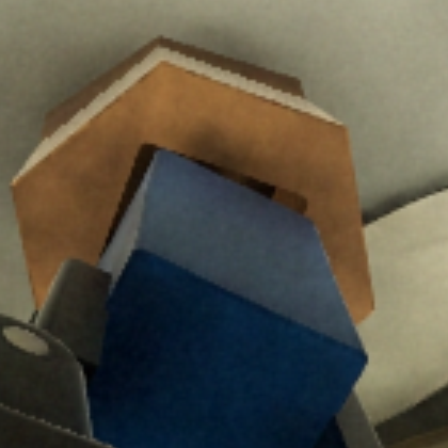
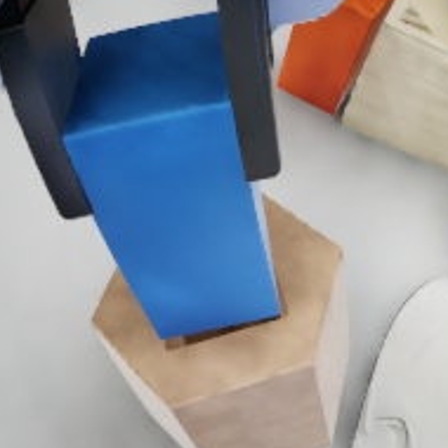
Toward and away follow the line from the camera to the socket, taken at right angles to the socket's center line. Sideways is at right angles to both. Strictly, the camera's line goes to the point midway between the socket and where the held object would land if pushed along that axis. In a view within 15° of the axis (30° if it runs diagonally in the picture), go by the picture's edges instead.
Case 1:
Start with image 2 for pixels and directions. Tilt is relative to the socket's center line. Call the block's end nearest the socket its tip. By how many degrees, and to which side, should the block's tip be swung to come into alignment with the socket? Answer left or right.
2.5 degrees, left
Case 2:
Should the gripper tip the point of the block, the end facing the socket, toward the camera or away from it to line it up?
Toward the camera
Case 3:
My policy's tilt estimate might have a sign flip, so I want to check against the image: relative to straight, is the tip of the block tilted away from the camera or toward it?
The tip is tilted away from the camera.
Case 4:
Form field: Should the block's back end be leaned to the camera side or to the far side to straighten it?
The back end should be leaned 2.8° to the far side.
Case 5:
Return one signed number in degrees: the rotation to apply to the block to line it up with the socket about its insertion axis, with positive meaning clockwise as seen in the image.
-6.8
